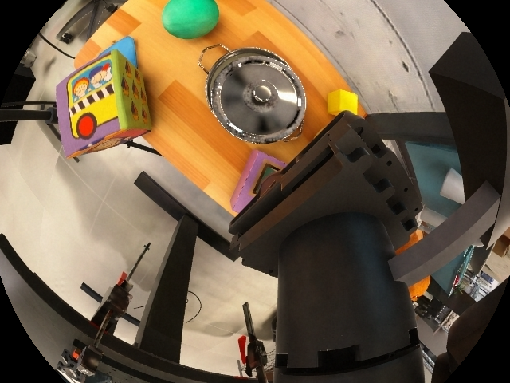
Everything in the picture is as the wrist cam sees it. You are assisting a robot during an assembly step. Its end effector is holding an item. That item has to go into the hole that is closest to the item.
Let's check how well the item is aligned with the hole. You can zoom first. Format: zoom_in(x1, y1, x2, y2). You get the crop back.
zoom_in(230, 120, 330, 220)
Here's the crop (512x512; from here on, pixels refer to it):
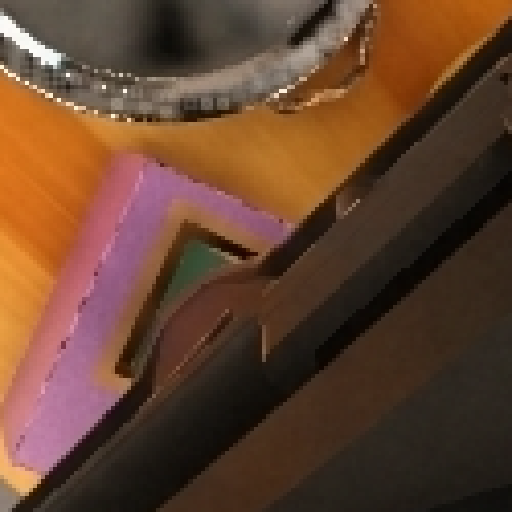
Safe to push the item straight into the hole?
Yes. It's lined up and straight, so push it straight in.
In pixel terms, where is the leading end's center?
(222, 327)
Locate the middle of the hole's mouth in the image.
(221, 327)
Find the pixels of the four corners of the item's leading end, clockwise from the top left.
(191, 237), (310, 291), (251, 412), (130, 365)
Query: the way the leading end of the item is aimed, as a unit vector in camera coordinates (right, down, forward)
[-0.19, -0.28, 0.94]
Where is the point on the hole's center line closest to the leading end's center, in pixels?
(222, 329)
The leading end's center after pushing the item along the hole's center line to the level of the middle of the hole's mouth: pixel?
(220, 326)
